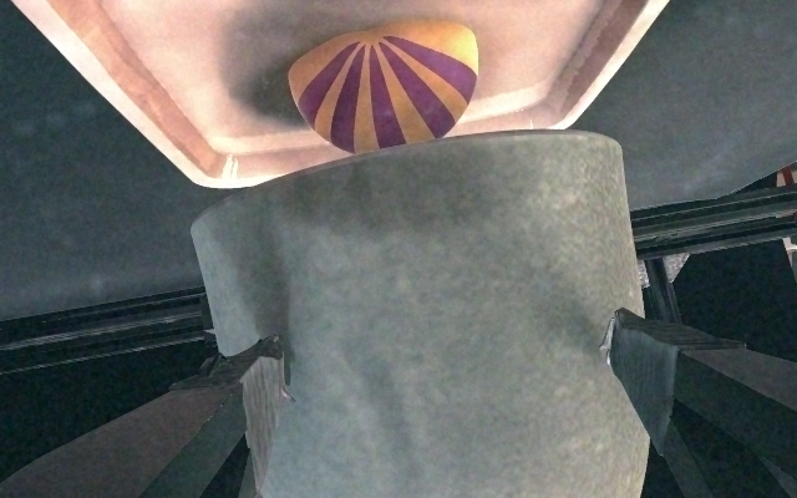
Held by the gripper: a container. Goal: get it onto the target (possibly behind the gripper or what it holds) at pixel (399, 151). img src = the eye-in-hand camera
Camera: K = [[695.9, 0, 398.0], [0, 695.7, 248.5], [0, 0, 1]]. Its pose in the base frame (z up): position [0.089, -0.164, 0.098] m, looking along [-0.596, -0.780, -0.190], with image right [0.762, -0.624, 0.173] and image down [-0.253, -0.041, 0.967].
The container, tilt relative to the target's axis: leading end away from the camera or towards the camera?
Towards
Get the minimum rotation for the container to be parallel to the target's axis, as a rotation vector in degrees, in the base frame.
[-4, 3, 0]
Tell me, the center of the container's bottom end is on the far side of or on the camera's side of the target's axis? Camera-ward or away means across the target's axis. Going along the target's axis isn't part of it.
Far side
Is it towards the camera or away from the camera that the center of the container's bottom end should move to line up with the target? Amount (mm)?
Towards, 6.1 mm
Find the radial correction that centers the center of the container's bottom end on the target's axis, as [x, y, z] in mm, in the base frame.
[3.5, 4.9, 0.0]
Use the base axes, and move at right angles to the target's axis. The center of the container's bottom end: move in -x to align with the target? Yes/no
No
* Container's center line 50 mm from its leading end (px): (438, 361)
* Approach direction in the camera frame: [-0.17, -0.97, 0.19]
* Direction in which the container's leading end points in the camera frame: [-0.18, -0.98, 0.11]
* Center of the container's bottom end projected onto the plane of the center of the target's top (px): (400, 157)
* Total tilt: 4.7°
